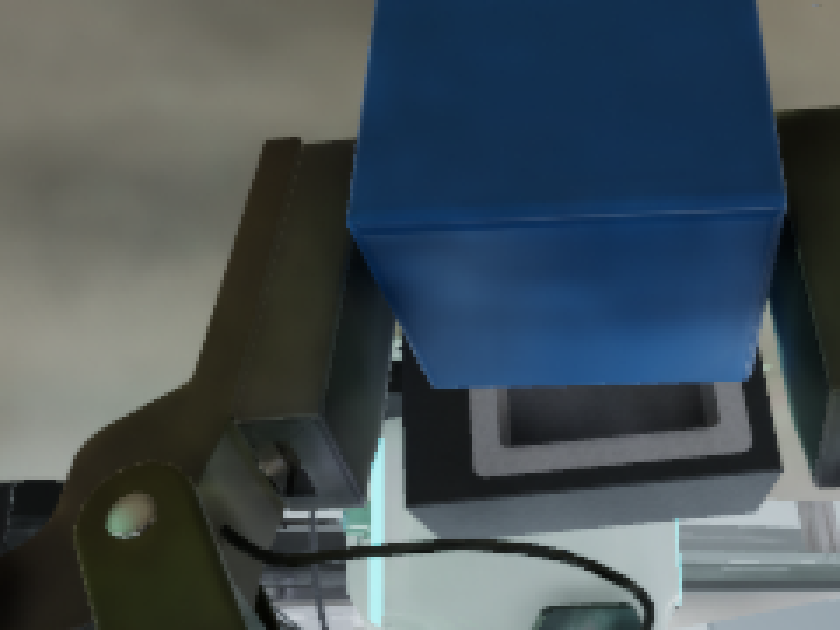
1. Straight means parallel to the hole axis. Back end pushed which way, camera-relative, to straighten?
Toward the camera.
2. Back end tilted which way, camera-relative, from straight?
Away from the camera.
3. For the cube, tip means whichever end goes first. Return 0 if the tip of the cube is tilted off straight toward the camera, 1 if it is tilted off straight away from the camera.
0
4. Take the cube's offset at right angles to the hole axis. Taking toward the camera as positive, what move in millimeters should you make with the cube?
-12.5 mm
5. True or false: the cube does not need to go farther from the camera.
False
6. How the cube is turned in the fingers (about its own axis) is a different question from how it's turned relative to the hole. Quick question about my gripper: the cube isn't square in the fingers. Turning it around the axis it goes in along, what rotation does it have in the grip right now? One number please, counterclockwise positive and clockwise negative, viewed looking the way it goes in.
-1.7°
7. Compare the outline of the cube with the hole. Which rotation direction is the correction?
Counterclockwise
